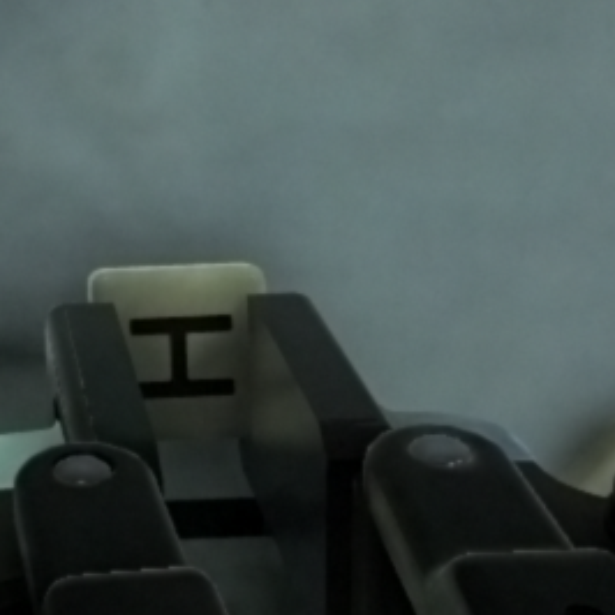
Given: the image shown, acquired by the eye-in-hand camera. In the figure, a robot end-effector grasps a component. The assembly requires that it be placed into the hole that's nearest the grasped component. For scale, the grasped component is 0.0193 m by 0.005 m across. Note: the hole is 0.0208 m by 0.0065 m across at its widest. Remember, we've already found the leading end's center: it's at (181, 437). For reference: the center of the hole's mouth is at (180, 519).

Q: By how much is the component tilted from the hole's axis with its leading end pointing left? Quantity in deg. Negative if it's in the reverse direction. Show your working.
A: Leading end at (181, 437)
10 mm back along its center line: (178, 349)
If it were straight, that would be at (184, 364)
The difference has a component of 6.8 px left
At about 9.21 px/mm, that's 6.8 / 9.21 = 0.7 mm
Its tail end leans asin(0.7 / 10) = 4° that way, so its leading end points right
=> -4
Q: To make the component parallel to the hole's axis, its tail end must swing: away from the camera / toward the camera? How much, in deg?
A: toward, 26 degrees
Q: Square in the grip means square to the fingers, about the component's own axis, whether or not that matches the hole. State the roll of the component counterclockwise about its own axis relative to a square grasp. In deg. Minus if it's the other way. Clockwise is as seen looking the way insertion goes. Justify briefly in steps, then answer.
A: Across its leading end, its midline runs from (95, 441) to (266, 434)
Square in the fingers, that would run from (95, 440) to (266, 434)
So it's rolled about 1° counterclockwise
=> 1
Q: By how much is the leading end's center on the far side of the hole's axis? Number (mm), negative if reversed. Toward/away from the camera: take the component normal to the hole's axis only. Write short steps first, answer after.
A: Leading end at (181, 437), hole at (180, 519)
Gap along the axis ≈ 12.0 mm
Pushed straight in, it lands at (177, 520)
Its miss has a component of 1.2 px toward the camera
Scale that way ≈ 5.68 px/mm
Offset = 1.2 / 5.68 = 0.2 mm
=> -0.2
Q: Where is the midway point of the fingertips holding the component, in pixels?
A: (175, 378)
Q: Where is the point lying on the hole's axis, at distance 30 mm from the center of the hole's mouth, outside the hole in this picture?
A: (189, 301)
